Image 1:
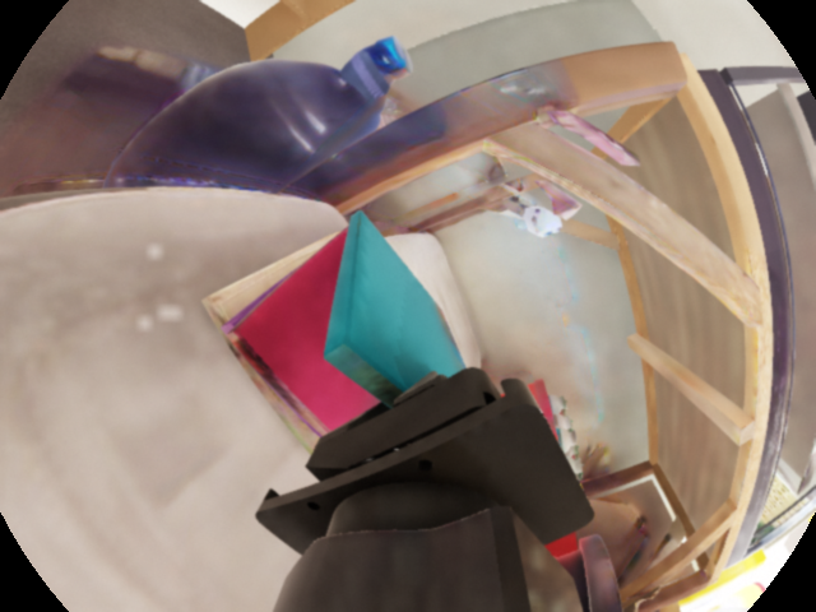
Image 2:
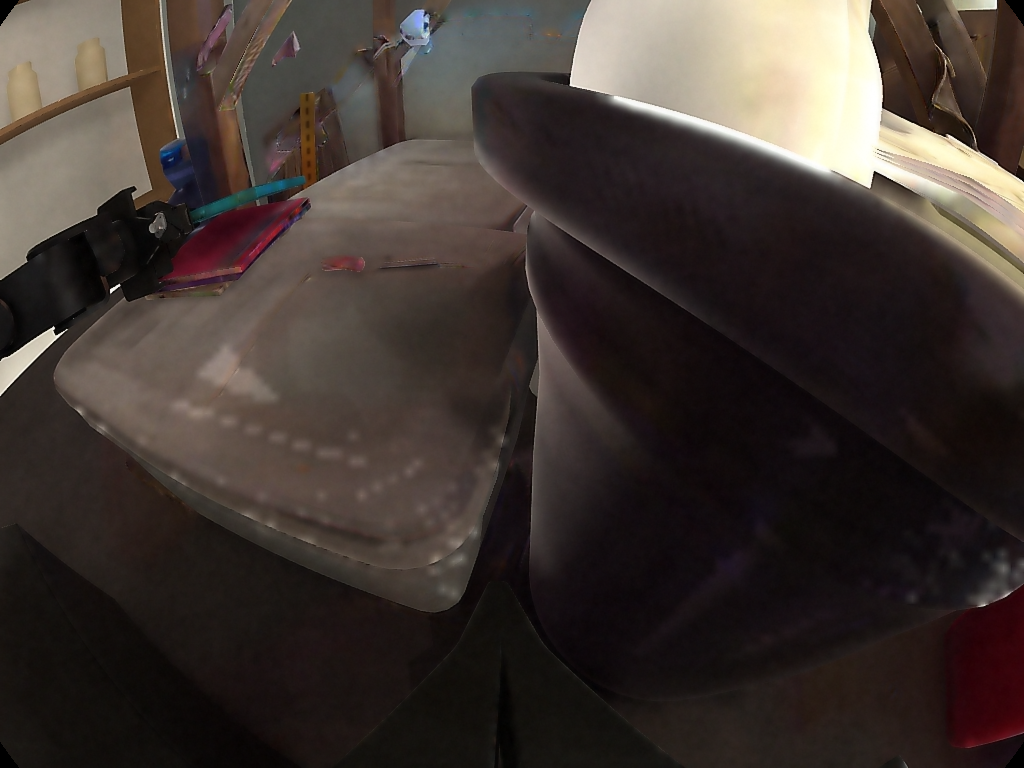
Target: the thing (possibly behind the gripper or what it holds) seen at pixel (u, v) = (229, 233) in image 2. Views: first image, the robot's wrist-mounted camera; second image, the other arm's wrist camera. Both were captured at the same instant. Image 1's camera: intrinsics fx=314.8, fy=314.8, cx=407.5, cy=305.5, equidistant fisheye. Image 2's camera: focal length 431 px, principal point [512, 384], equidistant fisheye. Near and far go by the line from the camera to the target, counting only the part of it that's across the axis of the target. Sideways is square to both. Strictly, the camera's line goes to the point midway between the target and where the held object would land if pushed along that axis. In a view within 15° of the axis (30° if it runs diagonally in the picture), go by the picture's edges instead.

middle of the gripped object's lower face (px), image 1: [408, 326]
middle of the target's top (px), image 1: [368, 327]
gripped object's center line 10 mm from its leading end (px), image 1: [418, 319]
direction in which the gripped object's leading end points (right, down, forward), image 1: [-0.82, 0.53, 0.20]
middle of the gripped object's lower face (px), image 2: [226, 211]
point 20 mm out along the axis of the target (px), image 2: [225, 219]
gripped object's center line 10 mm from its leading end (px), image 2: [224, 203]
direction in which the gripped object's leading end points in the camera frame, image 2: [0.13, 0.84, 0.53]
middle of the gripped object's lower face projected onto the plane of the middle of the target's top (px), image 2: [232, 234]
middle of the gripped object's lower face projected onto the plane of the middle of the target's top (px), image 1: [371, 338]
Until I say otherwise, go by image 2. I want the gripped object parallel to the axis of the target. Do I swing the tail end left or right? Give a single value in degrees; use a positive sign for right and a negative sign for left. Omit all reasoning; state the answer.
1
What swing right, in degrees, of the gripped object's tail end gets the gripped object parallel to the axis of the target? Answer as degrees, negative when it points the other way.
1
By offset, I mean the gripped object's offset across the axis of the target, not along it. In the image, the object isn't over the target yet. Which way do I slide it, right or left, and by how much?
Left, 4 mm
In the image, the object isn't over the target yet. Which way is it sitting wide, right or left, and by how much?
Right, 4 mm
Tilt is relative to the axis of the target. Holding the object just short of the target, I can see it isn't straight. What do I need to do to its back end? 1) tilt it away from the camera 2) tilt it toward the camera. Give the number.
2
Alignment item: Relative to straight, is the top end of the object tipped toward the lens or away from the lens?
The top end is tipped 15° away from the lens.
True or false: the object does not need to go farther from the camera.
False
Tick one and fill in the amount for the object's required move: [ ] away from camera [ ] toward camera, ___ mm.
Away from camera, 8 mm
